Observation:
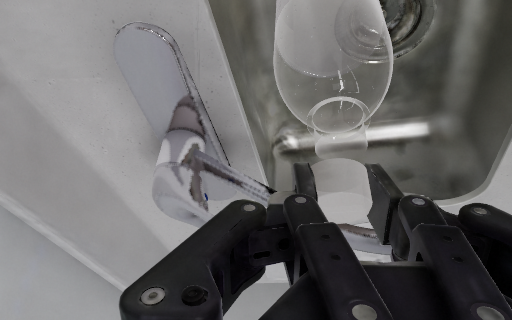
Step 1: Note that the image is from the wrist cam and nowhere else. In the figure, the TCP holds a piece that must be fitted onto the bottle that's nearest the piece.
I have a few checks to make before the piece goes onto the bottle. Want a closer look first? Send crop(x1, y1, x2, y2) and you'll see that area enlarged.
crop(260, 70, 420, 230)
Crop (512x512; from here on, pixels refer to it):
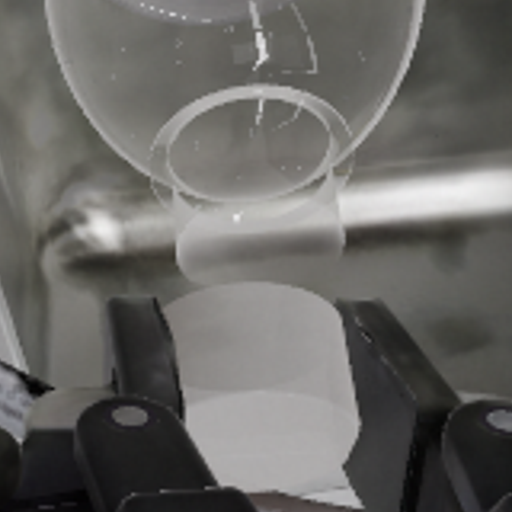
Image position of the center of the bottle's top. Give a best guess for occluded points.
[250, 169]
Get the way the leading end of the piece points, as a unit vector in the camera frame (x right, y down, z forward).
[0.03, -0.81, 0.58]
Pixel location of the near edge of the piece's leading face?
[233, 283]
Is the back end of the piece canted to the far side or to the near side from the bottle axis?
Far side
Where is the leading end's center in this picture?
[240, 340]
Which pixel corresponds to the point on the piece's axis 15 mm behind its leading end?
[250, 430]
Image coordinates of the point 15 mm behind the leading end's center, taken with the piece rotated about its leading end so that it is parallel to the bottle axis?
[248, 427]
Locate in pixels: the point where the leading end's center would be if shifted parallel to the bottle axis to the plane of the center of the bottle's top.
[224, 173]
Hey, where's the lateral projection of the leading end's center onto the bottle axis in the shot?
[269, 337]
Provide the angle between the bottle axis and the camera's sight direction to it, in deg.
46°
